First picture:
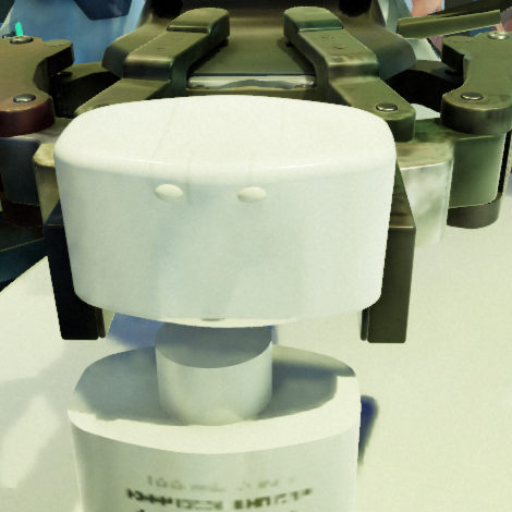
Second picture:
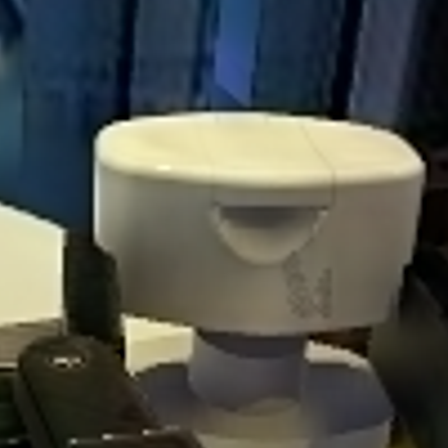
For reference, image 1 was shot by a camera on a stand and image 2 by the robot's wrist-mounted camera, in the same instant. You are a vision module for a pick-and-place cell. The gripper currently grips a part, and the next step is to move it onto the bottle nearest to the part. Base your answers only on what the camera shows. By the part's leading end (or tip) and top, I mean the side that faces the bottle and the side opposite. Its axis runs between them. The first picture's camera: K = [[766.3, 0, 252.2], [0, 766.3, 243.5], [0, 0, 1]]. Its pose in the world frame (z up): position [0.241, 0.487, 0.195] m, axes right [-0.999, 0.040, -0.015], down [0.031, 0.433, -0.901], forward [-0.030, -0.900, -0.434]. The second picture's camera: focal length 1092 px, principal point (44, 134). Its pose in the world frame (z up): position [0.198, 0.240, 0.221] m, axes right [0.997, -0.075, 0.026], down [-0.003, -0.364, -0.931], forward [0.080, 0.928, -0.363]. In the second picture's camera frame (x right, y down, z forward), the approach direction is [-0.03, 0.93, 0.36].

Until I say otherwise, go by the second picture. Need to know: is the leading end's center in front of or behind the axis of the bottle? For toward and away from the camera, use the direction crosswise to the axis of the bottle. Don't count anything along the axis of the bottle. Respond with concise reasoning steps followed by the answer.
The second picture: leading end at (244, 287), bottle at (250, 326)
The first picture: leading end at (228, 271), bottle at (213, 334)
Let g be the gap along the axis, d the offset away from the second picture's camera, and s the offset to the right in the second picture
s ≈ -1.5 mm
In the second picture it looks 5.7 mm out along the axis: 0.86 g + 0.51 d = 5.7
In the first picture it looks 9.5 mm out along the axis: 0.84 g - 0.51 d + 0.17 s = 9.5
Solving: g = 9.1 mm, d = -4.2 mm
=> in front
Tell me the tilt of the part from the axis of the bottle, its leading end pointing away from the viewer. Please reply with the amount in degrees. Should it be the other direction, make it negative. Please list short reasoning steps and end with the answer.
If it were straight, the part would be seen about 62° from end-on
It's seen about 64° from end-on
Its top leans 64 - 62 = 2° away from the viewer, so its leading end points toward the viewer
=> -2
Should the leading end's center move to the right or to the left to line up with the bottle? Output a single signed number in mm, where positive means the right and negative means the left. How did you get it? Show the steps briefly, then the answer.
Leading end at (244, 287), bottle at (250, 326)
Gap along the axis ≈ 9.1 mm
Pushed straight on, it lands at (239, 338)
Its miss has a component of 10.0 px to the left
Scale that way ≈ 6.53 px/mm
Offset = 10.0 / 6.53 = 1.5 mm
=> 1.5
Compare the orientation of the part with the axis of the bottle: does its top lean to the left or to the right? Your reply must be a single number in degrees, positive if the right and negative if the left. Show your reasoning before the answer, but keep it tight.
Leading end at (244, 287)
20 mm back along its center line: (255, 162)
If it were straight, that would be at (257, 165)
The difference has a component of 3.0 px to the left
At about 7.0 px/mm, that's 3.0 / 7.0 = 0.4 mm
Its top leans asin(0.4 / 20) = 1° that way, so its leading end points to the right
=> -1
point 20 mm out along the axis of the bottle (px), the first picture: (208, 215)
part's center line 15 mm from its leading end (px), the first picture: (226, 182)
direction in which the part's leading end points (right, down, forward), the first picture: [0.01, 0.88, 0.48]
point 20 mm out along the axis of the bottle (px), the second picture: (263, 211)
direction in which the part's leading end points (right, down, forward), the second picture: [-0.02, 0.95, 0.31]
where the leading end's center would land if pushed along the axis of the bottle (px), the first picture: (230, 322)
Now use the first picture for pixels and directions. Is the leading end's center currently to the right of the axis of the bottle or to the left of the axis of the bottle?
right
